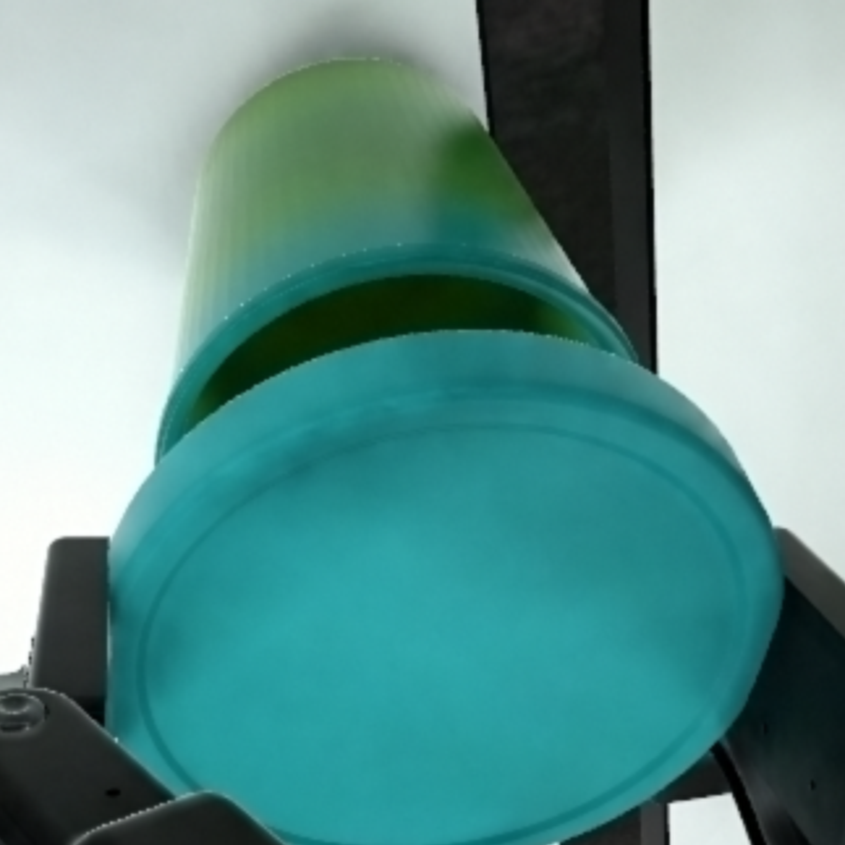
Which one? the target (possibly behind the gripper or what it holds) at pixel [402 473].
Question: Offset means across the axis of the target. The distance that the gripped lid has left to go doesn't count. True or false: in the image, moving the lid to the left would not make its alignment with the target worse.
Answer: False

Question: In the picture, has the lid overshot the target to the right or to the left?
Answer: It has overshot to the left.

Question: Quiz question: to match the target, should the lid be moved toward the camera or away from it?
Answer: Away from it

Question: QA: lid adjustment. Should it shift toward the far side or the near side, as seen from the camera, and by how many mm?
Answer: Far side, 10.5 mm
